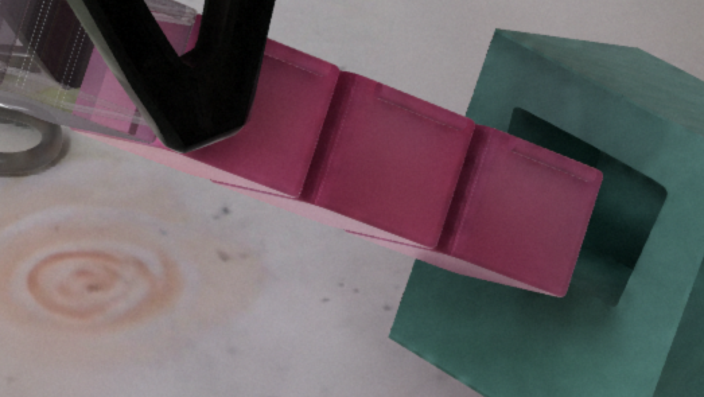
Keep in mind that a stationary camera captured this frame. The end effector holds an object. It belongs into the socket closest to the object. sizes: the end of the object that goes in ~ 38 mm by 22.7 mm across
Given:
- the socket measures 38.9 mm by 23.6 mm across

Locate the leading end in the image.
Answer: (532, 224)
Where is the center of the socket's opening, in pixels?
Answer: (569, 207)
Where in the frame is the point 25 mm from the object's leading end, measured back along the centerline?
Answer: (423, 182)
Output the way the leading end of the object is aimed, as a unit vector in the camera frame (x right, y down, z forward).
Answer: [0.74, 0.30, 0.60]
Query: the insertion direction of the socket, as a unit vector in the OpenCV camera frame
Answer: [0.66, 0.06, 0.75]
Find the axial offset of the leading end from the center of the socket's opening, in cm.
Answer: 1.16
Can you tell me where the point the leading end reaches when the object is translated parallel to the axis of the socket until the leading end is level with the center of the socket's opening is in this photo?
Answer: (575, 228)
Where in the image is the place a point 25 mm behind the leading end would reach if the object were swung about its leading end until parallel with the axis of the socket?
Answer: (435, 217)
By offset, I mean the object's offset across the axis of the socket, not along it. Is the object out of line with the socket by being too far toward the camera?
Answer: Yes
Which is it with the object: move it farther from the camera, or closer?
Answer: Move it farther from the camera, 1.9 mm.
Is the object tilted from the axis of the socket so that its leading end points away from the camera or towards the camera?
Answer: Towards
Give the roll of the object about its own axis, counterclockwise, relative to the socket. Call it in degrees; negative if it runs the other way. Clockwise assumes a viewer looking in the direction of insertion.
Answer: 13.7
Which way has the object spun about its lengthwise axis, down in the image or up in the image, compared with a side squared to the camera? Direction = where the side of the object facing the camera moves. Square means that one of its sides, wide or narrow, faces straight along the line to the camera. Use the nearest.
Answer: Up
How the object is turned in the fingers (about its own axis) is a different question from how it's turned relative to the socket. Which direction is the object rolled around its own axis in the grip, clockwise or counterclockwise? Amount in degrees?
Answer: 9.0 deg counterclockwise
